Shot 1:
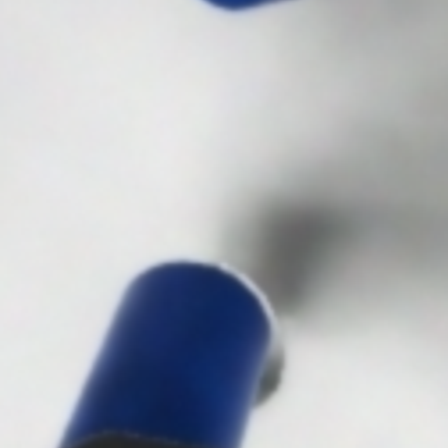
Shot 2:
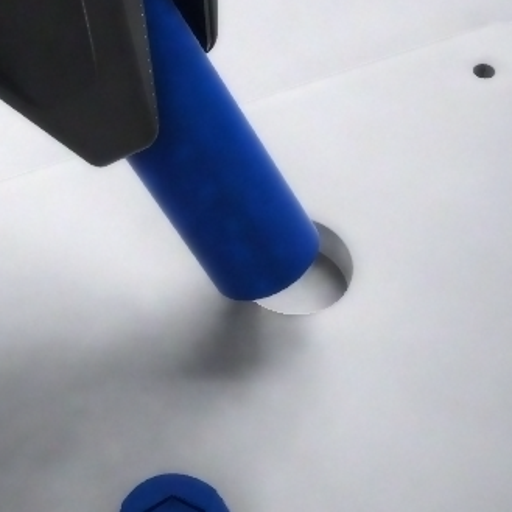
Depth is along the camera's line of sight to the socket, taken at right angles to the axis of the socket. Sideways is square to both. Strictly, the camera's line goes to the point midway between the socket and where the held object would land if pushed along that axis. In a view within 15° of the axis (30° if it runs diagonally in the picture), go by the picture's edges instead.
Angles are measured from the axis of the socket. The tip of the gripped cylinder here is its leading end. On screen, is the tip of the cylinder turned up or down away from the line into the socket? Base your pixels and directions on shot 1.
up
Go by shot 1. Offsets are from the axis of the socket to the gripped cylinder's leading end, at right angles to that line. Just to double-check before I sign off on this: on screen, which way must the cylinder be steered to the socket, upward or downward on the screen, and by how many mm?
Downward, 2.5 mm
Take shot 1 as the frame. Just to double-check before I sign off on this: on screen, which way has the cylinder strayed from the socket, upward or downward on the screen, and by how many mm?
Upward, 2.5 mm
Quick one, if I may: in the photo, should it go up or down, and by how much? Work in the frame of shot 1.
Down, 2.5 mm
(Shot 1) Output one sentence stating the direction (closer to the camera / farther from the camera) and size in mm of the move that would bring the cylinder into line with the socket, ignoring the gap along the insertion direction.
Move it 6.4 mm farther from the camera.
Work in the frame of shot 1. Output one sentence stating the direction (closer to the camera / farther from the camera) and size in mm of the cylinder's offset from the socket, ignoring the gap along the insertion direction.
The cylinder is 6.4 mm closer to the camera.
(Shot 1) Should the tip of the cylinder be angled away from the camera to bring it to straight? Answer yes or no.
no
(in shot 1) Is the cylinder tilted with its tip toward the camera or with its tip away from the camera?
It's tilted 15° with its tip away from the camera.
